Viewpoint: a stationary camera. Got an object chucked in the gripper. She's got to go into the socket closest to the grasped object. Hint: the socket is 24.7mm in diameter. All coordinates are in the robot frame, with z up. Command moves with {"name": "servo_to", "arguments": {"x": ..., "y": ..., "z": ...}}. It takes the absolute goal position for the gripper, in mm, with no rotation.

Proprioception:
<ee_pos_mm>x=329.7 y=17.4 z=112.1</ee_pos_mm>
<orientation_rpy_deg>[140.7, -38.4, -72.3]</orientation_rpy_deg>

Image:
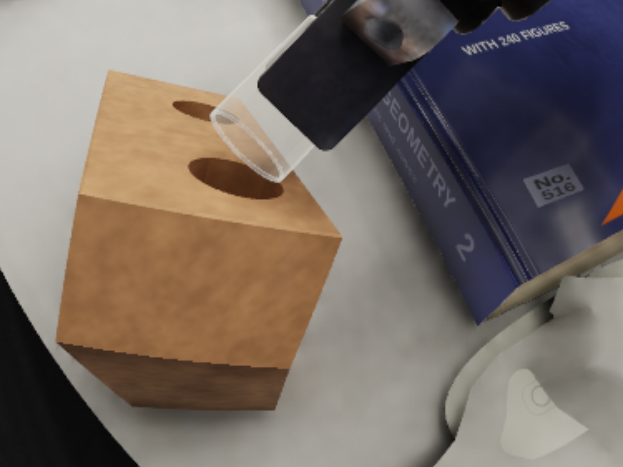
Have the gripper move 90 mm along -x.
{"name": "servo_to", "arguments": {"x": 239.7, "y": 17.4, "z": 112.1}}
